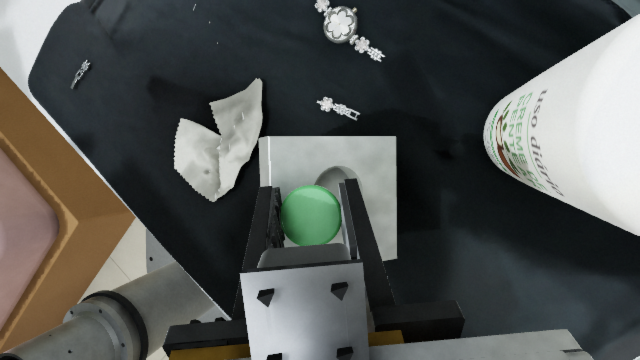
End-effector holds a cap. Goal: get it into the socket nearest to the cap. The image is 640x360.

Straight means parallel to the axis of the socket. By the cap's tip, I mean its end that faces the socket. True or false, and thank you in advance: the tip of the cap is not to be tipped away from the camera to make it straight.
True

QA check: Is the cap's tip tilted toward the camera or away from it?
The tip is tilted 25° away from the camera.

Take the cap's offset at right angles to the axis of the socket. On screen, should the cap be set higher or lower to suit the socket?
higher

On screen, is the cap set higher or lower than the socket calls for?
lower

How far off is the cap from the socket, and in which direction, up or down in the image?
15.3 mm down

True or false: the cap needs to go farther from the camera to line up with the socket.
True

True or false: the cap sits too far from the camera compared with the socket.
False

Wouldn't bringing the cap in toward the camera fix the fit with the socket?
No
